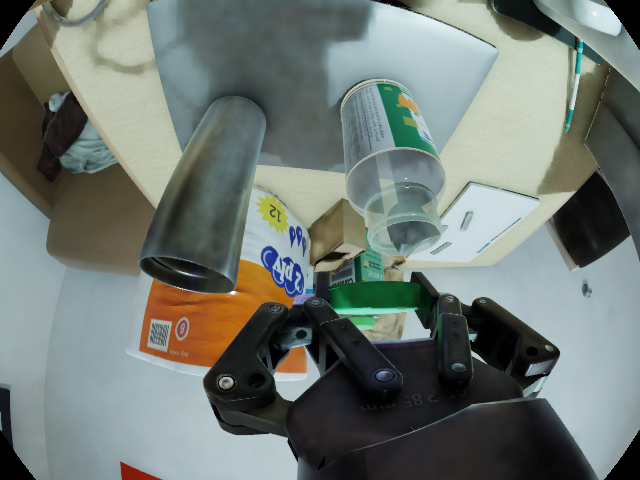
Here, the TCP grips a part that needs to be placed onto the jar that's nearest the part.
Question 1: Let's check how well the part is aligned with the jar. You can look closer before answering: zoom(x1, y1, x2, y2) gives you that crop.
zoom(260, 160, 480, 380)
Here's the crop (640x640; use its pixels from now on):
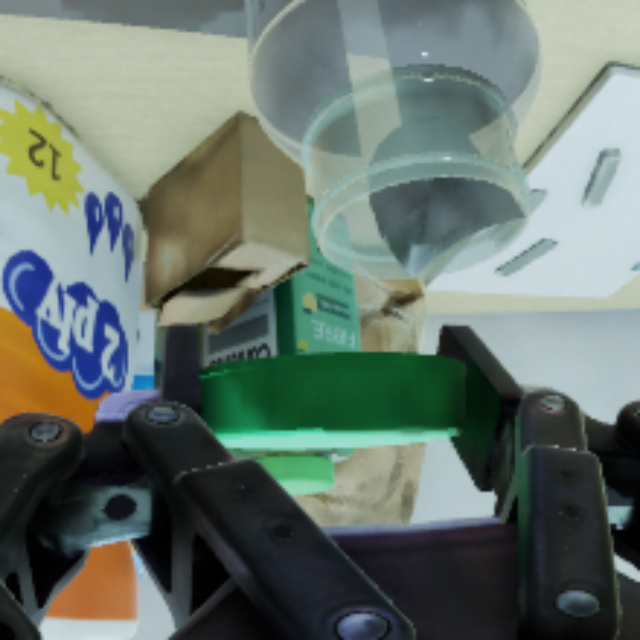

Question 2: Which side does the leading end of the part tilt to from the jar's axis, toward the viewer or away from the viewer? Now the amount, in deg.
toward, 9°

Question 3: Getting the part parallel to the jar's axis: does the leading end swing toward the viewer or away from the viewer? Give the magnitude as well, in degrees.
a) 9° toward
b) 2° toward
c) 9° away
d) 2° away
c

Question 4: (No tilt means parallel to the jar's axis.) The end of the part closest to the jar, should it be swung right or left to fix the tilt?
It should be swung left.

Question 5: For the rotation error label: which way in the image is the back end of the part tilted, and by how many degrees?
Left, 2°
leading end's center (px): [327, 377]
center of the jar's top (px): [424, 234]
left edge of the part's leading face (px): [194, 382]
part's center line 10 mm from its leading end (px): [328, 423]
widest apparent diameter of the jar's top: 213 px
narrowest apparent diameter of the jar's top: 100 px
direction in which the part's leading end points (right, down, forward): [0.02, -0.94, 0.34]
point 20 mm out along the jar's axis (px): [436, 312]
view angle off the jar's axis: 63°
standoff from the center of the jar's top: 34.4 mm
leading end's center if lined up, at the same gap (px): [443, 372]
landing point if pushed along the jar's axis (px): [318, 235]
